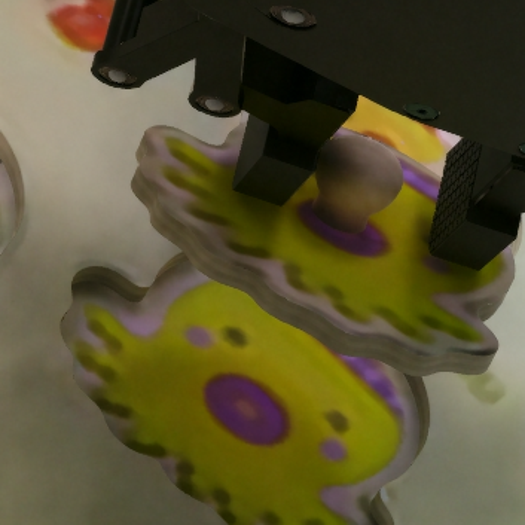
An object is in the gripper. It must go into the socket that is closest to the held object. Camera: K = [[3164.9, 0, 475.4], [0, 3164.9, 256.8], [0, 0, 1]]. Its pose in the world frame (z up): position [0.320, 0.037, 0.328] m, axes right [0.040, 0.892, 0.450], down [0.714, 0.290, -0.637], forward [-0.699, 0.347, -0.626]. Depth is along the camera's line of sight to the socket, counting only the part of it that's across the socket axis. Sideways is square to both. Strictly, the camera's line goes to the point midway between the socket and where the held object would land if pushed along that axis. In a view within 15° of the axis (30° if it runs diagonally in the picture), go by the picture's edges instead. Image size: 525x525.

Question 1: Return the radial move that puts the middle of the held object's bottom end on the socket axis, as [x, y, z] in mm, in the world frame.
[3.3, 1.4, 0.0]

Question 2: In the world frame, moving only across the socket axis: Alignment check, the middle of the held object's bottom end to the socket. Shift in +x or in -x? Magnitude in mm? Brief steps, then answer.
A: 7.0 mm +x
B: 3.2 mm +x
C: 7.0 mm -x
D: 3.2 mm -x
Move right ≈ 2.6 mm, along [0.40, 0.92, 0.00]
Move away from the camera ≈ -2.4 mm, along [-0.92, 0.40, 0.00]
x: 2.6 × 0.4 + -2.4 × -0.92 = 3.2 mm
Final answer: B

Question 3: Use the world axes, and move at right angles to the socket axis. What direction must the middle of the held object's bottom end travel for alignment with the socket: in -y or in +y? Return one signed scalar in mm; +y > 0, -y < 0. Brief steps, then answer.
Move right ≈ 2.6 mm, along [0.40, 0.92, 0.00]
Move away from the camera ≈ -2.4 mm, along [-0.92, 0.40, 0.00]
y: 2.6 × 0.92 + -2.4 × 0.4 = 1.4 mm
Final answer: +1.4

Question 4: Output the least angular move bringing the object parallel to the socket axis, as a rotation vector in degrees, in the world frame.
[-2, 13, 0]

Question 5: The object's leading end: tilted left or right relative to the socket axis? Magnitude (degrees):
right, 7 deg

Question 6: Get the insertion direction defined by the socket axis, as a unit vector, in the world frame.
[0.00, 0.00, -1.00]

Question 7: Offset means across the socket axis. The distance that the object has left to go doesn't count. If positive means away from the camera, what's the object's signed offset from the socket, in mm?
+2.4 mm

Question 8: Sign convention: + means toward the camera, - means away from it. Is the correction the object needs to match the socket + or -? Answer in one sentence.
The correction is +.

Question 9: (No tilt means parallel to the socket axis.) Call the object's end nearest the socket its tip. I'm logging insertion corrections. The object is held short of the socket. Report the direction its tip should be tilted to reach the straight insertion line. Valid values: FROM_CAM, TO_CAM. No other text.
FROM_CAM

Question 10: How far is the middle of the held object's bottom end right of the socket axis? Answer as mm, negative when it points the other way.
-2.6

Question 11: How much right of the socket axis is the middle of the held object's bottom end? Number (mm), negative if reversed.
-2.6

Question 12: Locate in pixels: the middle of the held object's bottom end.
[329, 245]

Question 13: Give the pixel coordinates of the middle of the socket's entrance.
[255, 388]

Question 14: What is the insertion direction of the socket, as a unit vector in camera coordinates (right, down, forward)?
[-0.45, 0.64, 0.63]

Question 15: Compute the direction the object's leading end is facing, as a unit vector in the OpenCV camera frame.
[-0.40, 0.79, 0.46]

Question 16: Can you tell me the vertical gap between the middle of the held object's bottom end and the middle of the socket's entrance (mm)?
29.1 mm

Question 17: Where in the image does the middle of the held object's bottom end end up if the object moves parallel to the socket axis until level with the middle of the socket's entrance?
[247, 370]
